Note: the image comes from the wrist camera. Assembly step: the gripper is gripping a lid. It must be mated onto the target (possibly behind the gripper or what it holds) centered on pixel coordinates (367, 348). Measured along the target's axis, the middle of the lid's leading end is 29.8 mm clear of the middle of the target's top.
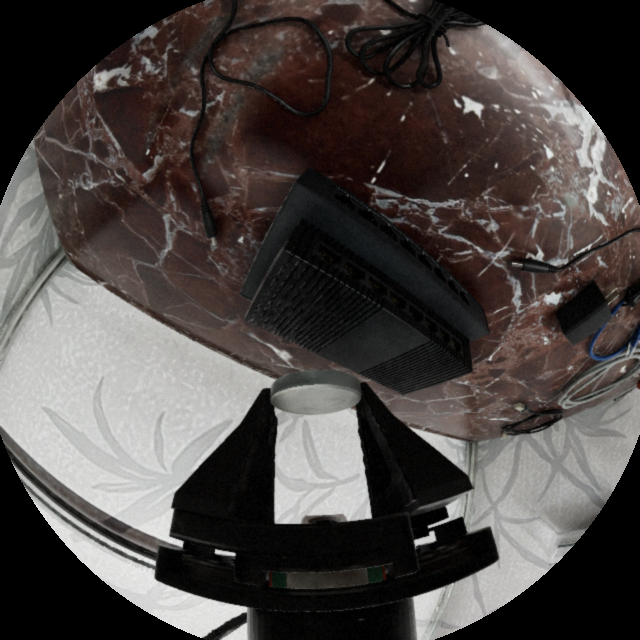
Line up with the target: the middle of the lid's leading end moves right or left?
right

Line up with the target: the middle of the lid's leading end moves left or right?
right

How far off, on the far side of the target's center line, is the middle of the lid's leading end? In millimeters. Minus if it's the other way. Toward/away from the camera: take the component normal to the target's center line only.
1.3

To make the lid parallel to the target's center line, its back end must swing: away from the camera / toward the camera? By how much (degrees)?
away, 2 degrees

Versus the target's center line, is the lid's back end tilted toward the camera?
yes

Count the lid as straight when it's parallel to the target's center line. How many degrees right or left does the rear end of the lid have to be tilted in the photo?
16° left.

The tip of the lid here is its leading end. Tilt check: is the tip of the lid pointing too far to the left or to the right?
left
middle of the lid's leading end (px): (315, 388)
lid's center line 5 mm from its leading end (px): (316, 397)
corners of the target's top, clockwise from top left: (283, 247), (473, 371), (403, 394), (243, 319)
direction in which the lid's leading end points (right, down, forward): [-0.06, -0.78, 0.62]
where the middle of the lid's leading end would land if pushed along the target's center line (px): (326, 342)
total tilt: 16 degrees
